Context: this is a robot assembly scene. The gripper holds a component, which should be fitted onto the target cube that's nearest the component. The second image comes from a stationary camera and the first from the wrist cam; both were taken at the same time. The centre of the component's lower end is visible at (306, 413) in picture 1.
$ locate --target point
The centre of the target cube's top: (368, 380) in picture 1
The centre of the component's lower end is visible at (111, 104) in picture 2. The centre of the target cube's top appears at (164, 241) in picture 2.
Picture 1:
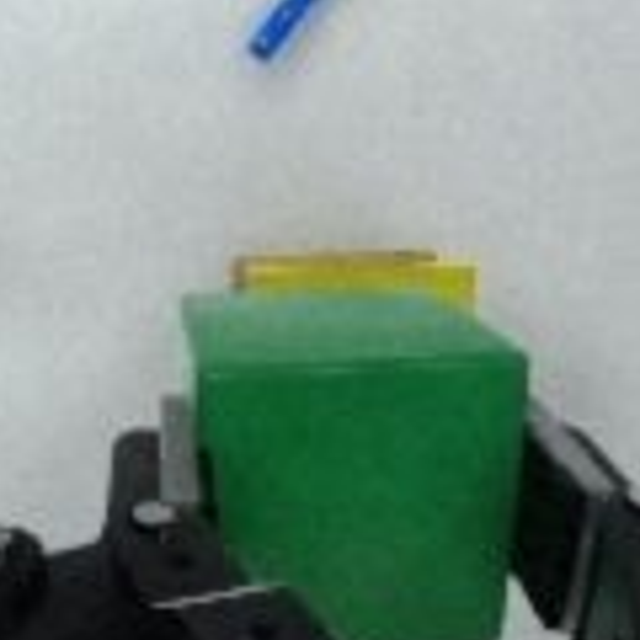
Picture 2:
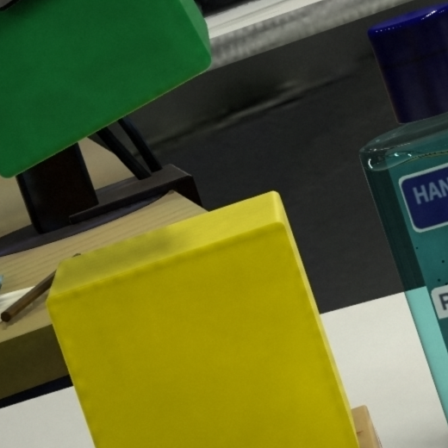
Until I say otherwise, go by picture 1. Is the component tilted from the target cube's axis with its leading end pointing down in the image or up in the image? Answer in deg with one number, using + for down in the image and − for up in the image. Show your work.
Leading end at (306, 413)
50 mm back along its center line: (365, 521)
If it were straight, that would be at (341, 462)
The difference has a component of 61.0 px down in the image
At about 6.72 px/mm, that's 61.0 / 6.72 = 9.1 mm
Its rear end leans asin(9.1 / 50) = 10° that way, so its leading end points up in the image
Answer: -10
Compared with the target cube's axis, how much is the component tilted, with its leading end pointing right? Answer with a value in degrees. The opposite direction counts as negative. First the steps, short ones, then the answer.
Leading end at (306, 413)
50 mm back along its center line: (365, 521)
If it were straight, that would be at (341, 462)
The difference has a component of 27.1 px right
At about 6.82 px/mm, that's 27.1 / 6.82 = 4.0 mm
Its rear end leans asin(4.0 / 50) = 5° that way, so its leading end points left
Answer: -5
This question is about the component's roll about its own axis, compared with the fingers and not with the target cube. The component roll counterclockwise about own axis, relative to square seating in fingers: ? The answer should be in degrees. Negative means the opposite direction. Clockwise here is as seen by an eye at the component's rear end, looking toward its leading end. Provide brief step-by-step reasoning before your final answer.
Across its leading end, its midline runs from (178, 417) to (428, 407)
Square in the fingers, that would run from (178, 415) to (428, 409)
So it's rolled about 1° counterclockwise
Answer: 1
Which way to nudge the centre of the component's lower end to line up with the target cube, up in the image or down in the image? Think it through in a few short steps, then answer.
Leading end at (306, 413), target cube at (368, 380)
Gap along the axis ≈ 28.6 mm
Pushed straight on, it lands at (292, 394)
Its miss has a component of 13.3 px down in the image
Scale that way ≈ 4.55 px/mm
Offset = 13.3 / 4.55 = 2.9 mm
Answer: up
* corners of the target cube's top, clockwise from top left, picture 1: (253, 269), (475, 263), (476, 485), (257, 496)
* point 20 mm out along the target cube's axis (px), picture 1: (384, 391)
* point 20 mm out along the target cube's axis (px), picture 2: (133, 149)
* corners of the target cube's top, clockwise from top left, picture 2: (55, 261), (278, 187), (283, 220), (42, 300)
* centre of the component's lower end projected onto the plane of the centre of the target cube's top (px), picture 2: (155, 233)
